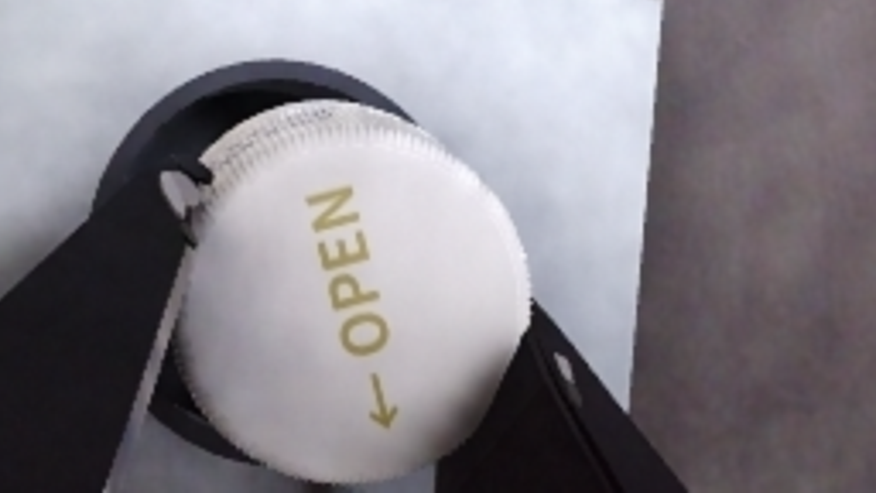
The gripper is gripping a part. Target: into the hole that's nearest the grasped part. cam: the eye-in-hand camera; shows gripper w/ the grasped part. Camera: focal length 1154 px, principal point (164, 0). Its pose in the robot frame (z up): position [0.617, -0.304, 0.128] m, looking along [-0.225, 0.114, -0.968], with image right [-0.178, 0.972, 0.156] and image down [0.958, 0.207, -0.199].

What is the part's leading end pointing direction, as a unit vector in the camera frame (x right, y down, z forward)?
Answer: [-0.04, -0.06, 1.00]
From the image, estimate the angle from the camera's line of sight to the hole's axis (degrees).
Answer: 15
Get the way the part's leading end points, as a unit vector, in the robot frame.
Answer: [-0.27, 0.07, -0.96]
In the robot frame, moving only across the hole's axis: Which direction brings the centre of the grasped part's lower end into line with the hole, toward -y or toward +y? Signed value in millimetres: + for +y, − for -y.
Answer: -2
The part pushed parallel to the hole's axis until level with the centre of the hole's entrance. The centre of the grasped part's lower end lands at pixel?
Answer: (306, 257)
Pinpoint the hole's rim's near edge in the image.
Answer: (106, 244)
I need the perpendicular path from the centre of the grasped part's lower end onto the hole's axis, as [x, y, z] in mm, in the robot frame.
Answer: [0.3, -2.3, 0.0]
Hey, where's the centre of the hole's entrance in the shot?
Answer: (283, 256)
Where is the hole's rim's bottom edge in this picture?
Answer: (276, 444)
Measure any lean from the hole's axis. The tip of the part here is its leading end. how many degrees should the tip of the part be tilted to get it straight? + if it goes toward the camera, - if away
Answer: +6°
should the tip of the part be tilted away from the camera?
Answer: no
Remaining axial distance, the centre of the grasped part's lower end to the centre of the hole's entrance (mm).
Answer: Hard to tell when looking along the axis: probably 3 to 16 mm. A look from the side would settle it.
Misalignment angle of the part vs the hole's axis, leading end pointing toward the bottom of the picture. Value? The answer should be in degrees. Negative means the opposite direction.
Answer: -15
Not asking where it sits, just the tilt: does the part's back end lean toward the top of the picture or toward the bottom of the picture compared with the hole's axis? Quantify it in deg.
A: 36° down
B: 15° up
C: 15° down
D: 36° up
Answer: C
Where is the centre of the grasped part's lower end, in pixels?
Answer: (321, 258)
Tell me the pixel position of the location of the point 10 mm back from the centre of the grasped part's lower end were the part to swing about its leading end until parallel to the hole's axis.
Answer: (355, 260)
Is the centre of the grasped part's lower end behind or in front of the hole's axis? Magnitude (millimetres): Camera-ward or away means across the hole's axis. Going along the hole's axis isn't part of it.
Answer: 2 mm behind
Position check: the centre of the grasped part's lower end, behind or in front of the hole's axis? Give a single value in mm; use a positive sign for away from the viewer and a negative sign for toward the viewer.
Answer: 2
